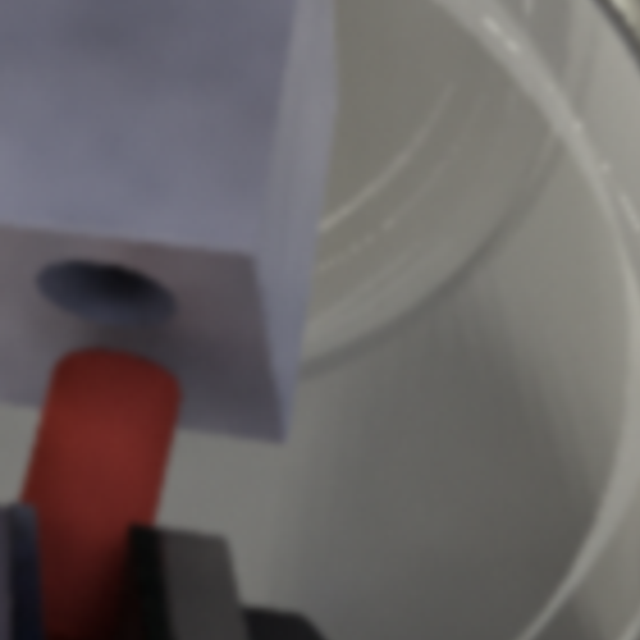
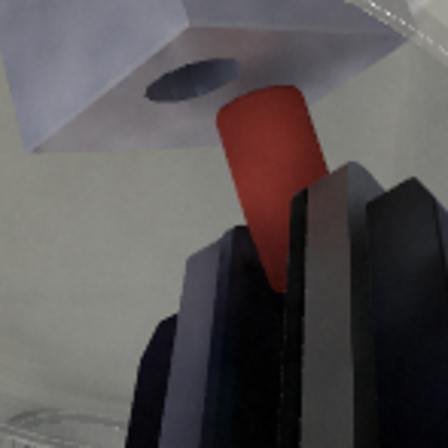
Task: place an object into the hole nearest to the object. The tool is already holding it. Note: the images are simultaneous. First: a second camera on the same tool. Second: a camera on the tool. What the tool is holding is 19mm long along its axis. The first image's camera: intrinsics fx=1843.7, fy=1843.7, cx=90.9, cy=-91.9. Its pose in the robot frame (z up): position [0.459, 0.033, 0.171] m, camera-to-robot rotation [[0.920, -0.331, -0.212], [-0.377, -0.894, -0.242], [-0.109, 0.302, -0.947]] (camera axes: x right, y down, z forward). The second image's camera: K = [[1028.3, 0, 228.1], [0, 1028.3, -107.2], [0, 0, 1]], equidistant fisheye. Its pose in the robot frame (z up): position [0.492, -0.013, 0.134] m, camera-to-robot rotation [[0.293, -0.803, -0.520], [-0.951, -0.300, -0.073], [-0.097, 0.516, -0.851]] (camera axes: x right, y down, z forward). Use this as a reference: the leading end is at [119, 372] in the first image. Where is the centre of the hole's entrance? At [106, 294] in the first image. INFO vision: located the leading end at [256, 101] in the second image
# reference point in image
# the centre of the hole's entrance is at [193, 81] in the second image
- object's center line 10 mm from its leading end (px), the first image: [90, 510]
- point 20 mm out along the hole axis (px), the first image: [44, 585]
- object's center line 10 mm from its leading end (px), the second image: [287, 192]
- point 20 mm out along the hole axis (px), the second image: [255, 273]
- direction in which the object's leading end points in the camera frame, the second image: [-0.30, -0.83, 0.48]
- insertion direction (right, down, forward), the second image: [-0.30, -0.83, 0.48]
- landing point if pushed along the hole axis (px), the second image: [249, 79]
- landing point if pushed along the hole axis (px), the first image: [126, 339]
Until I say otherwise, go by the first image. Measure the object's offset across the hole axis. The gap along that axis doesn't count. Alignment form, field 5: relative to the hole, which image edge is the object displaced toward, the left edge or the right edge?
Right edge
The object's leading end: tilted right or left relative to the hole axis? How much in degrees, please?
0.2° right
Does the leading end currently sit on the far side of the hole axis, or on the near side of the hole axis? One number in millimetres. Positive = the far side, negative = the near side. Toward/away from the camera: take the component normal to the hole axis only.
7.0
